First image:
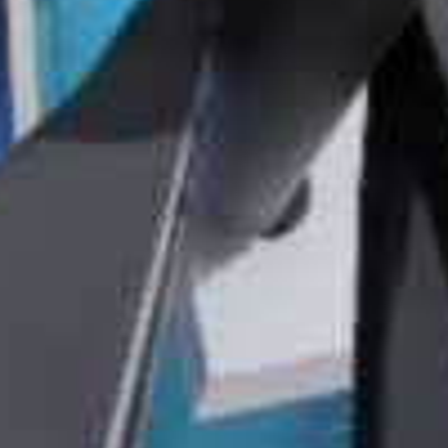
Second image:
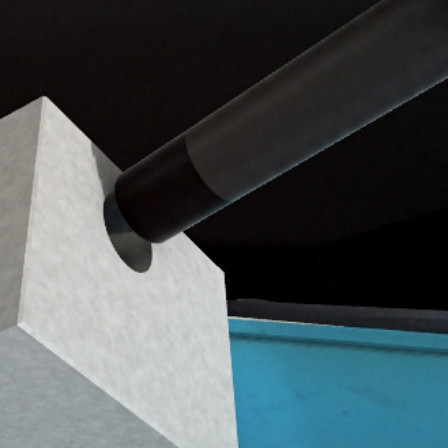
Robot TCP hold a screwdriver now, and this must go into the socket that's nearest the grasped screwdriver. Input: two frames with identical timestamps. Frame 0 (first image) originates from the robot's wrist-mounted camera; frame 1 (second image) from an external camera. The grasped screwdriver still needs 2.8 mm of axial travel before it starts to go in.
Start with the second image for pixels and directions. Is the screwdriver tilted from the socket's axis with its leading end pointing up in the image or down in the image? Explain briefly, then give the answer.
Leading end at [139, 209]
50 mm back along its center line: [350, 78]
If it were straight, that would be at [370, 107]
The difference has a component of 34.2 px up in the image
At about 5.6 px/mm, that's 34.2 / 5.6 = 6.1 mm
Its tail end leans asin(6.1 / 50) = 7° that way, so its leading end points down in the image
Answer: Down
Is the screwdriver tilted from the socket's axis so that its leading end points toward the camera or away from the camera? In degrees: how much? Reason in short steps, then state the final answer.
If it were straight, the screwdriver would be seen about 65° from end-on
It's seen about 62° from end-on
Its tail end leans 65 - 62 = 3° toward the camera, so its leading end points away from the camera
Answer: Away, 3°
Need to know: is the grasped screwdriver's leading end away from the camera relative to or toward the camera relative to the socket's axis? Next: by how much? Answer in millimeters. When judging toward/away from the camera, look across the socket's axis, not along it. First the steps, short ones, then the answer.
The second image: leading end at [139, 209], socket at [128, 232]
The first image: leading end at [238, 190], socket at [261, 189]
Let g be the gap along the axis, d the offset away from the second image's camera, and s the offset downward in the second image
s ≈ -3.3 mm
In the second image it looks 3.8 mm out along the axis: 0.9 g + 0.44 d = 3.8
In the first image it looks -3.7 mm across the axis (right is positive): -0.97 d + 0.22 s = -3.7
Solving: g = 2.7 mm, d = 3.1 mm
Answer: Away, 3.1 mm
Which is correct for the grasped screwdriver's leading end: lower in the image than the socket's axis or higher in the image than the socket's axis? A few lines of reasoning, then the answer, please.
Leading end at [139, 209], socket at [128, 232]
Gap along the axis ≈ 2.8 mm
Pushed straight in, it lands at [127, 214]
Its miss has a component of 15.9 px up in the image
Scale that way ≈ 4.88 px/mm
Offset = 15.9 / 4.88 = 3.3 mm
Answer: Higher
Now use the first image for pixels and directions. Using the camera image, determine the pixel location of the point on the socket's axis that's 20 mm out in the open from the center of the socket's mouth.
[276, 146]
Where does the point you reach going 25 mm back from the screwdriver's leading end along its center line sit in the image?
[251, 154]
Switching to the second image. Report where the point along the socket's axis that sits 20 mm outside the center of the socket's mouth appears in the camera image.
[213, 195]
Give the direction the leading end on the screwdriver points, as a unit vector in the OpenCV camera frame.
[-0.70, 0.50, 0.51]
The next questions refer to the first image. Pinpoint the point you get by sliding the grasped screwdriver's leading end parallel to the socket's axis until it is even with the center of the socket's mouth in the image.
[236, 195]
